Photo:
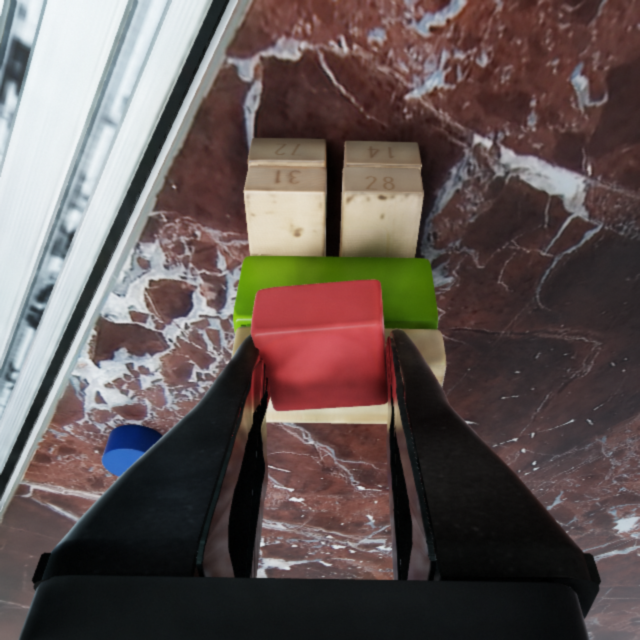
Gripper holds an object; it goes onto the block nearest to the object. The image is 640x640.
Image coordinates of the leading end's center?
(325, 326)
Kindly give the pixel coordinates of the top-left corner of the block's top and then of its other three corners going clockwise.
(229, 362), (448, 365), (435, 427), (240, 424)
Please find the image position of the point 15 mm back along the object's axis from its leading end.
(324, 371)
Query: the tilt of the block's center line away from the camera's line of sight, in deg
52°
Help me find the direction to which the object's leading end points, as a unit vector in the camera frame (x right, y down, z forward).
[0.02, -0.72, 0.70]
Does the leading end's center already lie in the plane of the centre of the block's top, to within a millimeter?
yes
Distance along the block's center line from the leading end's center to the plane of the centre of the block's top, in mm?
0.8 mm
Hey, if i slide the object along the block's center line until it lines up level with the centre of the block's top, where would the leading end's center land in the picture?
(325, 324)
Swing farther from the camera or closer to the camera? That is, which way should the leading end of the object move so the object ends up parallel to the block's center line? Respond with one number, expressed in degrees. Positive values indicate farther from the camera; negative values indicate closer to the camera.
1
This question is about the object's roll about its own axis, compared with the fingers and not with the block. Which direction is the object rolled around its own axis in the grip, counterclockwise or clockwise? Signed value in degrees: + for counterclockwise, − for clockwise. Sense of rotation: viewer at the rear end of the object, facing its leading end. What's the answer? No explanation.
7
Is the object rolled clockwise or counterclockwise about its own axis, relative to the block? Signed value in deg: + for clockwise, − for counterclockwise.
-7
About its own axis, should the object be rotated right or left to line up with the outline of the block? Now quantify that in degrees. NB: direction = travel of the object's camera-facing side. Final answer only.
right, 7°
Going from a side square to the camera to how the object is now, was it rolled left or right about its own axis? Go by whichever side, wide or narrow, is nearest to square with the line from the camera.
left
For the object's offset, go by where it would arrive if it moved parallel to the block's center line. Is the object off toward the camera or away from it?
toward
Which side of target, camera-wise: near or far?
Near.
